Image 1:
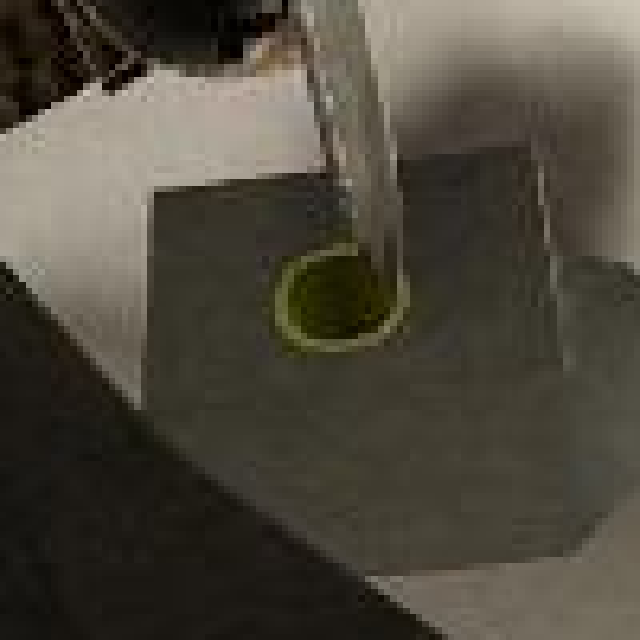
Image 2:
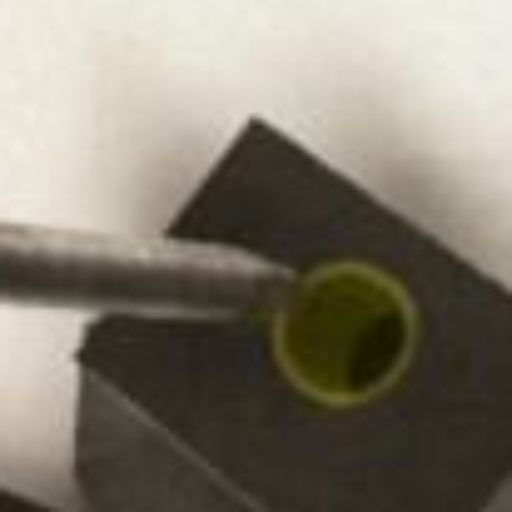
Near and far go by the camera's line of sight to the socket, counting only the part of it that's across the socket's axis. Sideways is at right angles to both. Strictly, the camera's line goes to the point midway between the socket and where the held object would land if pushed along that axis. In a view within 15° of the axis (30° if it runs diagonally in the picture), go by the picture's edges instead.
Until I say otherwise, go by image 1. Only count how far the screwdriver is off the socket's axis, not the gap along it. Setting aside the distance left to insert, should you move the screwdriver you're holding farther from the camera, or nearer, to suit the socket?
Farther
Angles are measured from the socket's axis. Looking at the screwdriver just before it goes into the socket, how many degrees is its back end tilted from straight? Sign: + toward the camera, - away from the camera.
-10°
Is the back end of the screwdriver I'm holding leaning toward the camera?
No.
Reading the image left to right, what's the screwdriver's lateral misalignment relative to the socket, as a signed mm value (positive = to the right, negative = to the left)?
+4 mm
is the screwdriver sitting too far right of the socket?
yes
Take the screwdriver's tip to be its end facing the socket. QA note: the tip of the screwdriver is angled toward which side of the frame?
Right
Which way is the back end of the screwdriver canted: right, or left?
It's canted left.
